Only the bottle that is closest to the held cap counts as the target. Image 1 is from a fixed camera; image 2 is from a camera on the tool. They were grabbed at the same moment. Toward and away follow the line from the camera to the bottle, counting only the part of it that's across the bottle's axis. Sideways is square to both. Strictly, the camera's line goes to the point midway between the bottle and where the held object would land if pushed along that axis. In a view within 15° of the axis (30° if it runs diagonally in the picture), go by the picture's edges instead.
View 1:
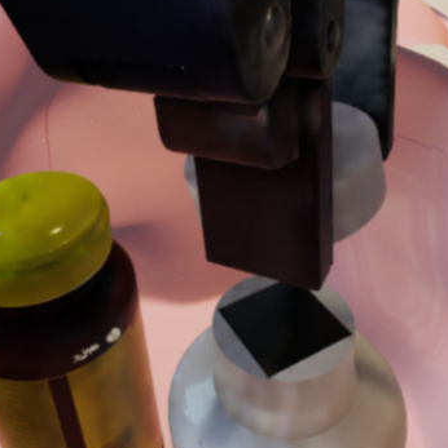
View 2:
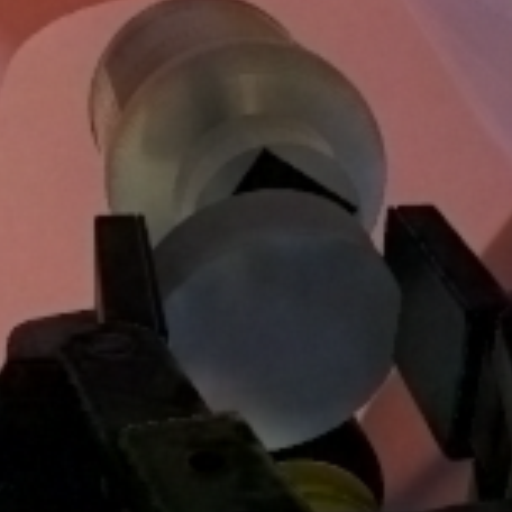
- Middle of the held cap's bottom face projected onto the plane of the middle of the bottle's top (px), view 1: [290, 291]
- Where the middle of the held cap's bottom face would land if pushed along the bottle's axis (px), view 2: [226, 238]
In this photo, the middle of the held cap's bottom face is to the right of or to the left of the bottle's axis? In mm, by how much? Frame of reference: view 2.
Left, 9 mm
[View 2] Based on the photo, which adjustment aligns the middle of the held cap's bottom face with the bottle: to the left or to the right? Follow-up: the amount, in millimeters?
Right, 9 mm
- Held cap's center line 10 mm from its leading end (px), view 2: [273, 341]
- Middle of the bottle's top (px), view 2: [277, 228]
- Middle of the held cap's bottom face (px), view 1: [289, 194]
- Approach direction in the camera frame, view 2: [-0.01, -0.22, 0.97]
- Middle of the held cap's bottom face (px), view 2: [257, 302]
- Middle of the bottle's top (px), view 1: [282, 321]
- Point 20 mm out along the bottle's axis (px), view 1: [281, 249]
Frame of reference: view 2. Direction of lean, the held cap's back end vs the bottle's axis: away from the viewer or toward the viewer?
Away
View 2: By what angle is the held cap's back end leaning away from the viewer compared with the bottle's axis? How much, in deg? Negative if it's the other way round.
11
